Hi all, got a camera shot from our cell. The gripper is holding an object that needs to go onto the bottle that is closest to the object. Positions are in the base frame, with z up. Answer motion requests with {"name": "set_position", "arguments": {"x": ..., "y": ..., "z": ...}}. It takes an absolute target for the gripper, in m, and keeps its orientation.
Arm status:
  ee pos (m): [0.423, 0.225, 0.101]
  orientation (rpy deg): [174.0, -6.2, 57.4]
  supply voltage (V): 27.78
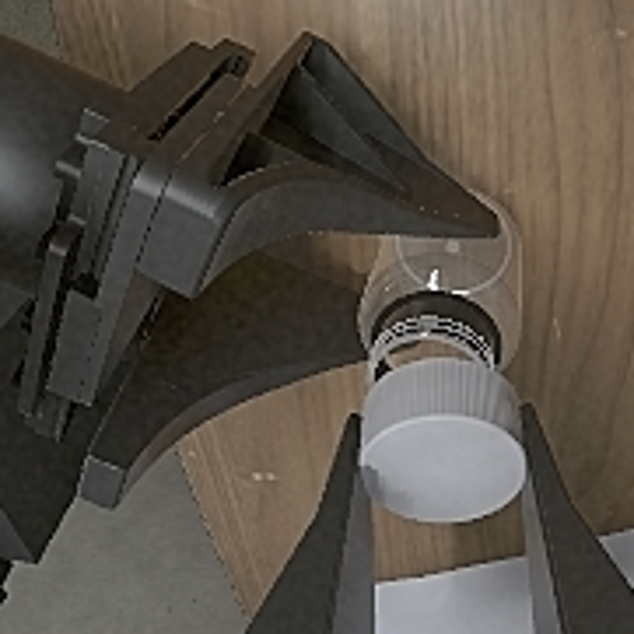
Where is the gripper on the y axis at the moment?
0.225
